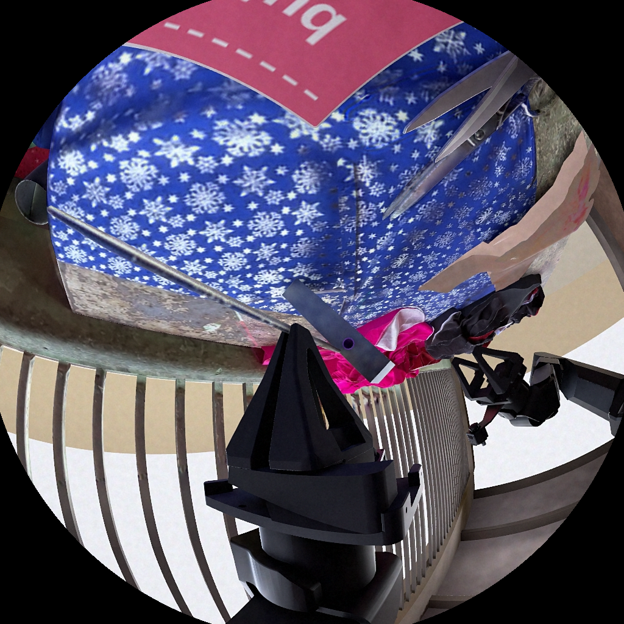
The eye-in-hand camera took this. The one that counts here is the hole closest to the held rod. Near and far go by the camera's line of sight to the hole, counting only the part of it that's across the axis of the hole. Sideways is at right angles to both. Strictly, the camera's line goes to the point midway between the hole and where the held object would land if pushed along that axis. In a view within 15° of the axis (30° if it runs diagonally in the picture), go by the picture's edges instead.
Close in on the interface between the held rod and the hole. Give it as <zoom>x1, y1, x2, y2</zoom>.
<zoom>300, 290, 400, 390</zoom>
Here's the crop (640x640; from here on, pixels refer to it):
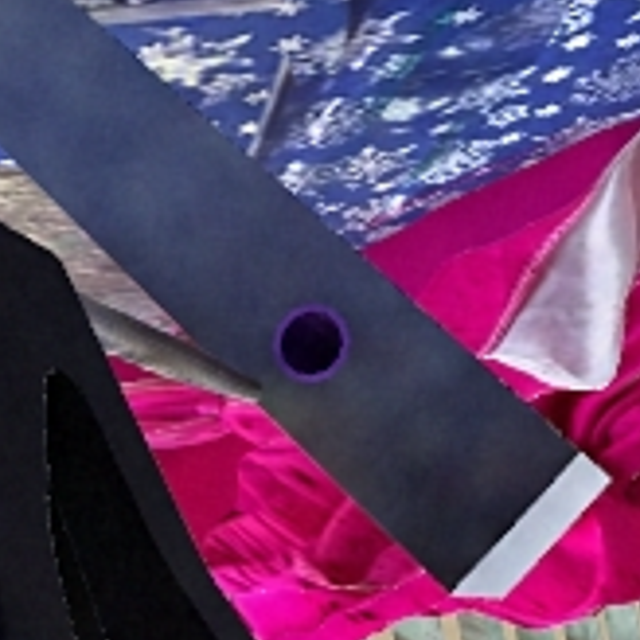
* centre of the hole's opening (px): (311, 343)
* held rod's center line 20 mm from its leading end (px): (180, 360)
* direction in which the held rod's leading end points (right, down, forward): [0.53, 0.33, 0.78]
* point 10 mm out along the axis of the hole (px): (286, 327)
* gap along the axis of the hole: 0.2 mm
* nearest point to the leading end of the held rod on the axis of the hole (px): (310, 342)
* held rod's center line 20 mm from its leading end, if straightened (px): (197, 365)
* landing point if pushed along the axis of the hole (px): (256, 393)

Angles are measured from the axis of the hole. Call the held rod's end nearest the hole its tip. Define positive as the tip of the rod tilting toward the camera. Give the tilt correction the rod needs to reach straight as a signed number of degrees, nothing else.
-6.5

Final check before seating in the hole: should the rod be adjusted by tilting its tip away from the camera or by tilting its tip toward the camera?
It should be adjusted by tilting its tip 6.5° away from the camera.

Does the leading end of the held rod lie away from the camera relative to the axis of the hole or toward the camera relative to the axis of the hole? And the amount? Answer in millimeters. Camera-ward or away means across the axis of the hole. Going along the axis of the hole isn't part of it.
3.2 mm away
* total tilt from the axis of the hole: 6.6°
